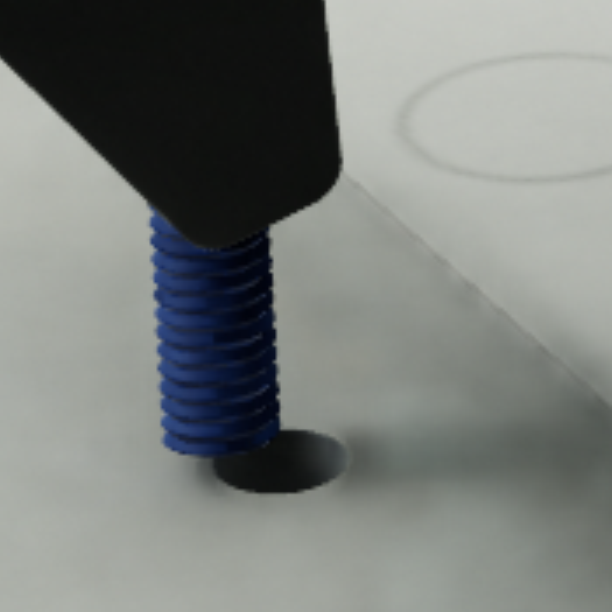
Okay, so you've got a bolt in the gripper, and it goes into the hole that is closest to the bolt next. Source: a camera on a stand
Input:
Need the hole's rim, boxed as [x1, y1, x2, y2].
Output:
[215, 429, 348, 491]
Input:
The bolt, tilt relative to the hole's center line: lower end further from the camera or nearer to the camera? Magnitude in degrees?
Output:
nearer, 6°
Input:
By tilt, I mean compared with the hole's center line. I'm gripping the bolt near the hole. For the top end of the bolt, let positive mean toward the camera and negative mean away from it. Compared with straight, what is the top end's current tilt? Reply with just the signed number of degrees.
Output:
-6
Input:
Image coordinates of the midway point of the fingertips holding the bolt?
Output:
(214, 181)
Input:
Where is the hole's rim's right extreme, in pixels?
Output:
(348, 455)
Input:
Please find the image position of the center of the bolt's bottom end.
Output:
(221, 435)
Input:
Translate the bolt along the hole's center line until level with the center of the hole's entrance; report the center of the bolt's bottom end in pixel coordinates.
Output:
(223, 462)
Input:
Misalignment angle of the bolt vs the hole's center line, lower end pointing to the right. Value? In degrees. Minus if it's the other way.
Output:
-1
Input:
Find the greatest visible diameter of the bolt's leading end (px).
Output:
120 px
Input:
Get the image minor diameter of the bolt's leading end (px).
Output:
44 px
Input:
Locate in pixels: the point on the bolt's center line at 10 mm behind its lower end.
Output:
(213, 296)
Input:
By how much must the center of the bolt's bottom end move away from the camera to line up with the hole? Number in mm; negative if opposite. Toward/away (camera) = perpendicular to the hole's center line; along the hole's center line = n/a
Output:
0
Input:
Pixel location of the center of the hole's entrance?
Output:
(281, 460)
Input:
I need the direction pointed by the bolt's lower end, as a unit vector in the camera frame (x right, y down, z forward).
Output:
[0.05, 0.93, 0.35]
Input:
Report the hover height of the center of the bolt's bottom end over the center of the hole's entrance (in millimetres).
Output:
2 mm
